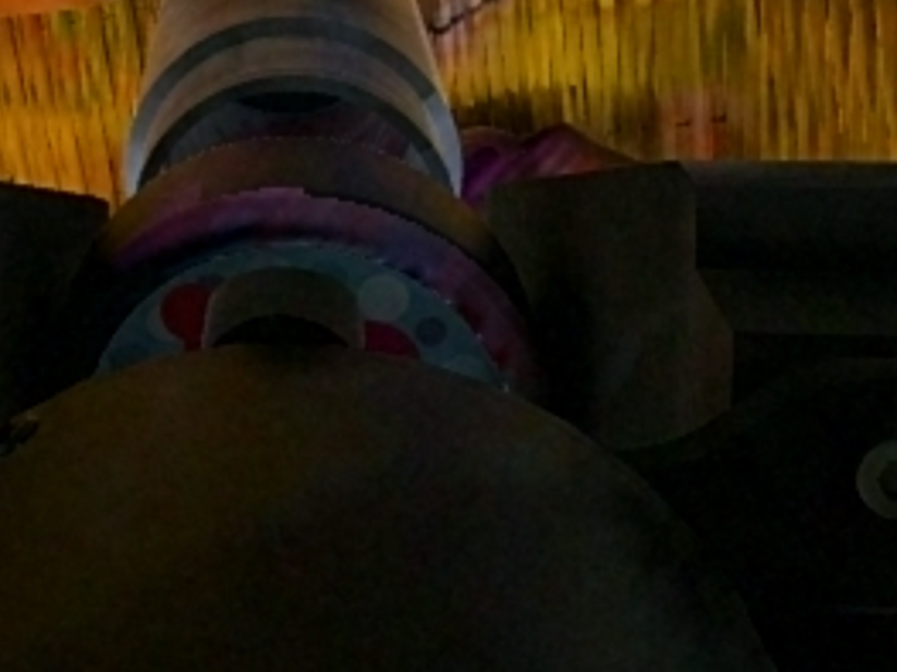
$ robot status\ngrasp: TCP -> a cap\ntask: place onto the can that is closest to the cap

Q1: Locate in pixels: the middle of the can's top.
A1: [293, 225]
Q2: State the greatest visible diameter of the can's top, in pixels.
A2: 327 px
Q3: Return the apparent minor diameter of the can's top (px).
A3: 291 px
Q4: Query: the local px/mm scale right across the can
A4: 8.1
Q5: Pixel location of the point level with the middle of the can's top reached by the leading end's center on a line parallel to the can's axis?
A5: [291, 228]
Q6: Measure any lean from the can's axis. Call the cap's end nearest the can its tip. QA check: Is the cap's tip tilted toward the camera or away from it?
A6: The tip is tilted 6° away from the camera.
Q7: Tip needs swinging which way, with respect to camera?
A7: Toward the camera.
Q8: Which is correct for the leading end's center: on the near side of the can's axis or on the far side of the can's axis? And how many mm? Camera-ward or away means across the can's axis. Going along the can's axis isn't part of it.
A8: far side, 0.5 mm
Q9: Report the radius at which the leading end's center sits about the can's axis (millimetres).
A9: 0.6 mm
